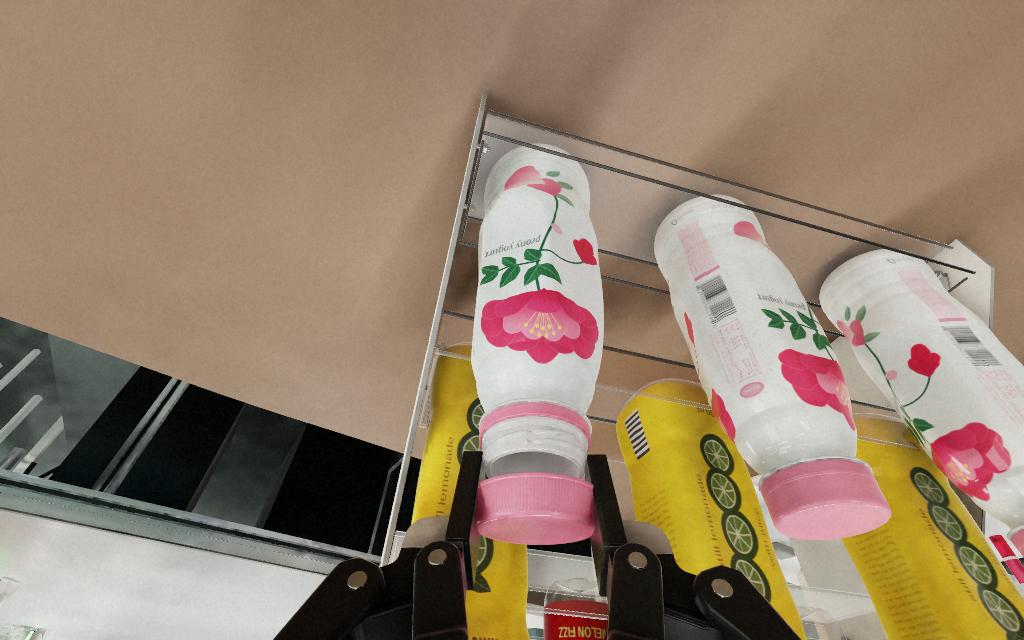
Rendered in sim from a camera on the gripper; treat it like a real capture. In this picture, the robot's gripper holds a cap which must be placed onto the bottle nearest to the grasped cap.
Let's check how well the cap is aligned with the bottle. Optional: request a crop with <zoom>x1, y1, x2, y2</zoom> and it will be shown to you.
<zoom>420, 380, 640, 600</zoom>
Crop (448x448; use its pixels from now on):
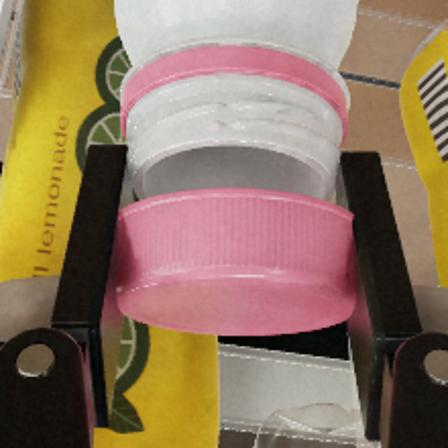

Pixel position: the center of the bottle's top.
[232, 190]

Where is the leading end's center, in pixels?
[235, 231]

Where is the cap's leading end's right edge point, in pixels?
[361, 232]

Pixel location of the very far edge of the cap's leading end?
[234, 266]

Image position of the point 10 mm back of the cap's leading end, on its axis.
[235, 296]

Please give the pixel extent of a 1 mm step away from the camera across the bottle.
2.7

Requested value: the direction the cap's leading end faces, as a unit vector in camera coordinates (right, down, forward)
[0.02, -0.78, 0.62]

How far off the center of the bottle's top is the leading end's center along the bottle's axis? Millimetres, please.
7 mm

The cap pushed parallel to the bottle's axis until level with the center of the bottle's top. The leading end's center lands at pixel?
[235, 189]

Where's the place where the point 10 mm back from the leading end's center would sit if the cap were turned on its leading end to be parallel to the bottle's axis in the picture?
[234, 294]

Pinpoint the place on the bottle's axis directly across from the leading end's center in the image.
[232, 231]

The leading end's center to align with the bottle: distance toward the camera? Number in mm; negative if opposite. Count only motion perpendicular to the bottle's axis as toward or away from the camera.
0

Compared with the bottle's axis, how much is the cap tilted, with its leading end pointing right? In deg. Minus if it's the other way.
-1

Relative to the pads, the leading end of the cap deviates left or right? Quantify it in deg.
0°

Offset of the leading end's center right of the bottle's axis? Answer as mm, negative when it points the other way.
0

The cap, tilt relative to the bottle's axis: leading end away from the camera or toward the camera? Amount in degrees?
6° toward

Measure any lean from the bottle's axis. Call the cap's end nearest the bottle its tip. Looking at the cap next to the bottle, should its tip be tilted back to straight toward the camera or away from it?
Its tip should be tilted back away from the camera.
